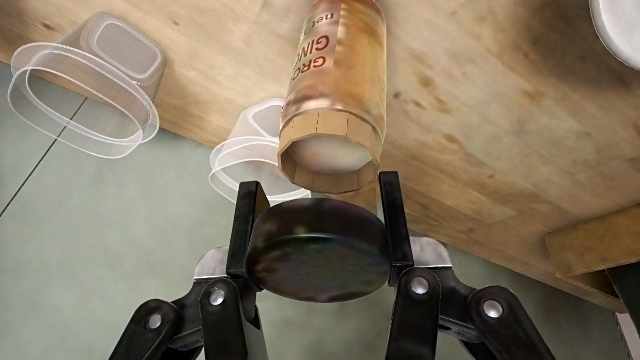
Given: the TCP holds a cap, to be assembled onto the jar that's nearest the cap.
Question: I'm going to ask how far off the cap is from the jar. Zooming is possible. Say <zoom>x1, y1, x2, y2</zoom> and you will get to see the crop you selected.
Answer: <zoom>190, 70, 460, 340</zoom>
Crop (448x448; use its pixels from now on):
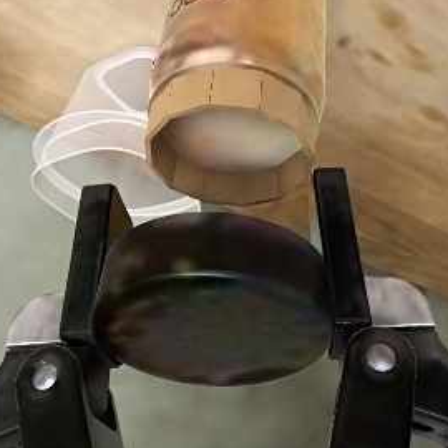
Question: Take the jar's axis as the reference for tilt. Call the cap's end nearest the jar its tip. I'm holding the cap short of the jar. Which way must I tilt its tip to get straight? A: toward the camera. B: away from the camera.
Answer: A
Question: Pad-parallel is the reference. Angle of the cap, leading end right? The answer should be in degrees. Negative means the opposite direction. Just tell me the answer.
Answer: +1.5
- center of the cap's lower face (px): (215, 277)
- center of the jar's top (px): (228, 160)
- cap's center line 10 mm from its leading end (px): (214, 319)
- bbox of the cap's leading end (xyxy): [104, 210, 328, 328]
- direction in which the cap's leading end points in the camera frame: [0.04, -0.76, 0.65]
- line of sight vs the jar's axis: 54.1°
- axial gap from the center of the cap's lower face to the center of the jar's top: 31.0 mm
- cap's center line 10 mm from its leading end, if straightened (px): (211, 322)
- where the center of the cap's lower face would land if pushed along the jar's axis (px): (228, 162)
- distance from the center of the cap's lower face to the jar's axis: 0.6 mm
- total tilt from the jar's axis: 7.8°
